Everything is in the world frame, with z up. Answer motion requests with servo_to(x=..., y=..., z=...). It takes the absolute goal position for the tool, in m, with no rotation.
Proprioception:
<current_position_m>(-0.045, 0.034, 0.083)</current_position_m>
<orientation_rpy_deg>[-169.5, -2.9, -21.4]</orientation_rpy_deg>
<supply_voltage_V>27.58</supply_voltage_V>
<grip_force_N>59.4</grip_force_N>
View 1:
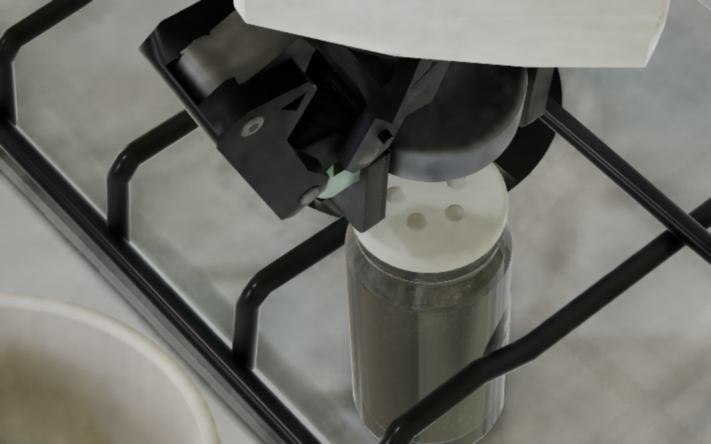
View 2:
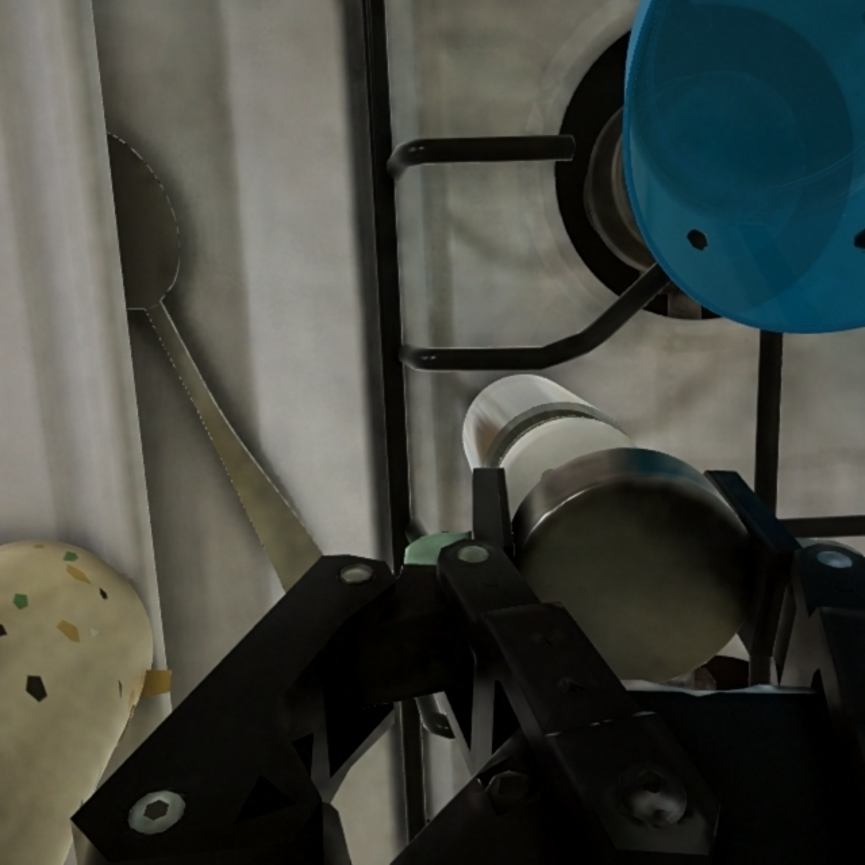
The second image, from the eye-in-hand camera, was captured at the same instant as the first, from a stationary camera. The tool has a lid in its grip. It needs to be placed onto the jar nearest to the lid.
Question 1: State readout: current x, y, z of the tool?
(-0.045, 0.034, 0.083)
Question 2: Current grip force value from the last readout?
59.4 N
